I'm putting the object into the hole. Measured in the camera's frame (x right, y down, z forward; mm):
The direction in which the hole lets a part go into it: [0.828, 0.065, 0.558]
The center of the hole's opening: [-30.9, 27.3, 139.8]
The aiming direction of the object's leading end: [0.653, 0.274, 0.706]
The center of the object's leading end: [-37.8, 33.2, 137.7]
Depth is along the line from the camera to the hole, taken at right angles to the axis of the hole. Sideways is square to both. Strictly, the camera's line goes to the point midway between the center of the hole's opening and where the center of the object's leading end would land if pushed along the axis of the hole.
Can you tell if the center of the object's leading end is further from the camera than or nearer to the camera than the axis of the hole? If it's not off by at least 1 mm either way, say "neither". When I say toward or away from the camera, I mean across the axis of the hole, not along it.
further
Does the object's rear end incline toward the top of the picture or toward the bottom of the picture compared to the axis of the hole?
up
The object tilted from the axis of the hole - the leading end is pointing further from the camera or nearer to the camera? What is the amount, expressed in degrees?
further, 15°
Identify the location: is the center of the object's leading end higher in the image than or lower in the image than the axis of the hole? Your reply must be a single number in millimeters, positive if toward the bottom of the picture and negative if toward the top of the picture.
6
